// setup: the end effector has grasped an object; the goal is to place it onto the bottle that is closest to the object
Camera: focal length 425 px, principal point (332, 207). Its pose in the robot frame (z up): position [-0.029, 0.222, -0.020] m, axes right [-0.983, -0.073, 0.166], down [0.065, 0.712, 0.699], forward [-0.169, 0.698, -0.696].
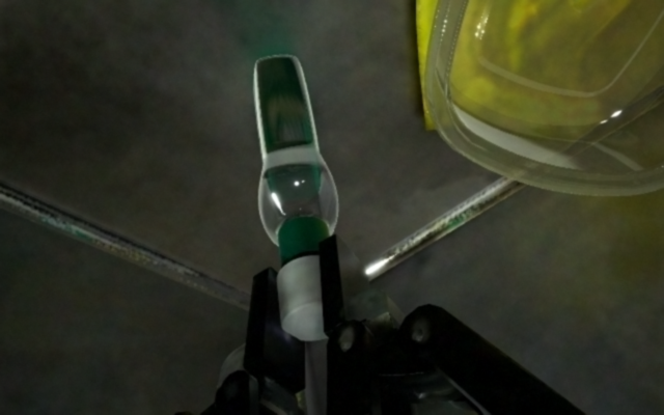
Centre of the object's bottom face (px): (309, 276)
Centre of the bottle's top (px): (308, 266)
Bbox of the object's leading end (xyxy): [276, 255, 341, 295]
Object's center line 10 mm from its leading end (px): (313, 300)
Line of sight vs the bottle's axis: 53°
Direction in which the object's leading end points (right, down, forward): [-0.17, -0.69, 0.71]
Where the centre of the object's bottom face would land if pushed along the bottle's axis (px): (307, 260)
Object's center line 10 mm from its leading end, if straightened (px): (313, 300)
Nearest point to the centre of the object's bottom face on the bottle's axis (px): (311, 282)

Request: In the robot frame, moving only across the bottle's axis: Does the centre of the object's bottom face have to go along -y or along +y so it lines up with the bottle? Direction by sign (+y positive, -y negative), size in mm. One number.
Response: 4

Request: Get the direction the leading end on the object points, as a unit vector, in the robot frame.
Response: [0.00, 0.02, -1.00]

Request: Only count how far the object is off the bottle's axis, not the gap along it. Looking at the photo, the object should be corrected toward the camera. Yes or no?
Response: No

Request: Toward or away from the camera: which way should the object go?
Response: Away from the camera

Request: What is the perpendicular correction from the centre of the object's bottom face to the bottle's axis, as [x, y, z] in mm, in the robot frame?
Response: [-0.8, 4.0, 0.0]

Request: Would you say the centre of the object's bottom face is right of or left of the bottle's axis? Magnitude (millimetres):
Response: 0 mm
